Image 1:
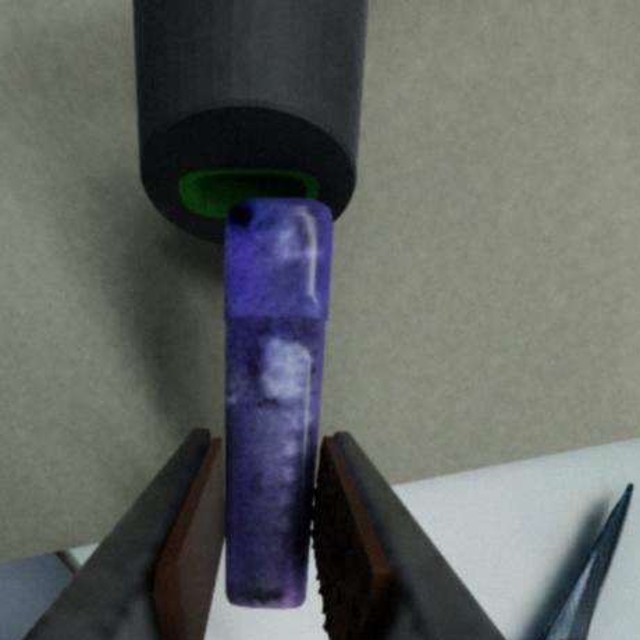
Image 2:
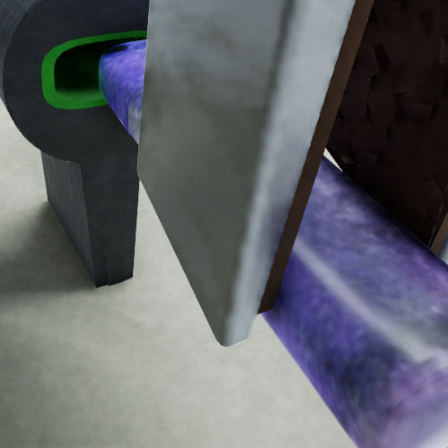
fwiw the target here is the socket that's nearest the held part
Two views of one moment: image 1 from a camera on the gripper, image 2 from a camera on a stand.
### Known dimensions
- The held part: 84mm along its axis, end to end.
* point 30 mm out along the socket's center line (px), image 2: (172, 129)
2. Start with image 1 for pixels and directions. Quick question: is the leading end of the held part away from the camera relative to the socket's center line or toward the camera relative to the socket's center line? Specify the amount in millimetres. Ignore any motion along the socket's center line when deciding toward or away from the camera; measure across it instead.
toward, 1.9 mm
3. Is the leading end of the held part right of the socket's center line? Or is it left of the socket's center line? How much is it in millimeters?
right, 5.9 mm
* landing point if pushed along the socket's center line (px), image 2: (139, 56)
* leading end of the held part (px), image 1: (279, 209)
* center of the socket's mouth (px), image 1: (248, 195)
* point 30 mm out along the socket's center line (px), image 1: (246, 363)
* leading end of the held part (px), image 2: (144, 61)
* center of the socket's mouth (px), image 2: (110, 69)
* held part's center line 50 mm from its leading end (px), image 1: (270, 471)
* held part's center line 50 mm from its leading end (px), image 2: (279, 207)
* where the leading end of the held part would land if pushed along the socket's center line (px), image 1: (280, 190)
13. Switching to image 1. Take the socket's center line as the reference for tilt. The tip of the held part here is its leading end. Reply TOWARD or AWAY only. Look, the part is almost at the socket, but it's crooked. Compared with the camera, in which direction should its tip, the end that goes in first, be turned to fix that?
AWAY
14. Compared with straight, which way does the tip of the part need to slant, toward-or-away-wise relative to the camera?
Away from the camera
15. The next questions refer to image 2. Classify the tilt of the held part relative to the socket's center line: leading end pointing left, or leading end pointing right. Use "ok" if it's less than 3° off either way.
ok
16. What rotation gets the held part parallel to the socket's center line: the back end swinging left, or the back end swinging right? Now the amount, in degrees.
0°
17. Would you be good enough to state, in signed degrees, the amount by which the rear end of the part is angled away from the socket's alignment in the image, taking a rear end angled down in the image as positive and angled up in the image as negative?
+5°
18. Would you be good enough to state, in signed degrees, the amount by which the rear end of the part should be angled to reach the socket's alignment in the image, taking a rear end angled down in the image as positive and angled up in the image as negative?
-5°
